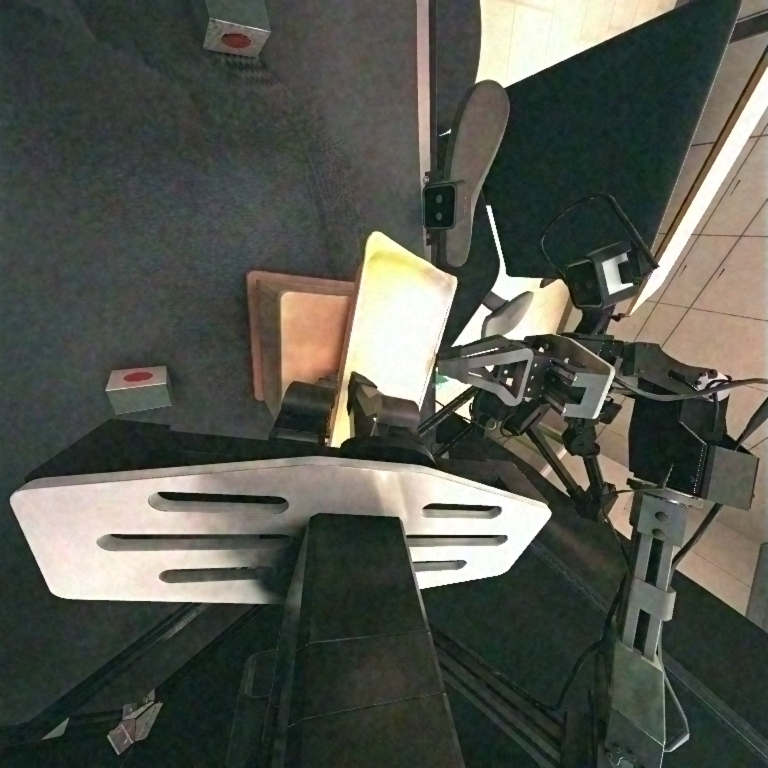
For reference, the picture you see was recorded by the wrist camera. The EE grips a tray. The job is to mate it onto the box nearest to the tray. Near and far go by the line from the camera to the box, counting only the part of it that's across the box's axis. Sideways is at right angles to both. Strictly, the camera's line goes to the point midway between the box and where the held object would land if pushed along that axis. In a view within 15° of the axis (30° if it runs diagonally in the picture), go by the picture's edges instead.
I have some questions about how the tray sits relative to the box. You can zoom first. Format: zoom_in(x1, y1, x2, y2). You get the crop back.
zoom_in(160, 230, 550, 620)
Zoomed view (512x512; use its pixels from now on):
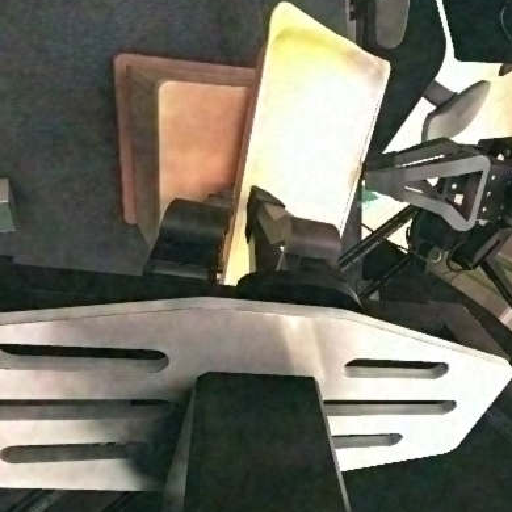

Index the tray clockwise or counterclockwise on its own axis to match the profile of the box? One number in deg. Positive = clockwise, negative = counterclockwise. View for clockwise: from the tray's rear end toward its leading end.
-7

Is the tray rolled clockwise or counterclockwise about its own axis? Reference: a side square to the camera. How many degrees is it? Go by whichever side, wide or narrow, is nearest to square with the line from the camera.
18 degrees counterclockwise
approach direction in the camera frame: [-0.60, -0.45, 0.66]
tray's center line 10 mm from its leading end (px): [309, 193]
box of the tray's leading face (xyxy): [208, 16, 373, 330]

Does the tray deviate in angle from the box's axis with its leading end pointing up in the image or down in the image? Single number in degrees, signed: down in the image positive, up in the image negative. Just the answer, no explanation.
10

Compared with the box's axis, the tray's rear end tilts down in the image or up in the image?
up
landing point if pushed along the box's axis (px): [283, 178]
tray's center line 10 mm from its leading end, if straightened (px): [307, 194]
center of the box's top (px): [262, 191]
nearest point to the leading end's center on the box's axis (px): [277, 203]
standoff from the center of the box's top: 19.8 mm
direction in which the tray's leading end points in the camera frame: [-0.76, -0.36, 0.54]

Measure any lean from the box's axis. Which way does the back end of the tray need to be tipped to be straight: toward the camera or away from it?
The back end needs to be tipped toward the camera.

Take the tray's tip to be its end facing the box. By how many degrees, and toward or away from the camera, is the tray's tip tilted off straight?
8 degrees, toward the camera.
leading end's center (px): [299, 188]

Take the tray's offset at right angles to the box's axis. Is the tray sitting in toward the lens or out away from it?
out

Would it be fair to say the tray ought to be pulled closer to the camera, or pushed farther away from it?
pulled
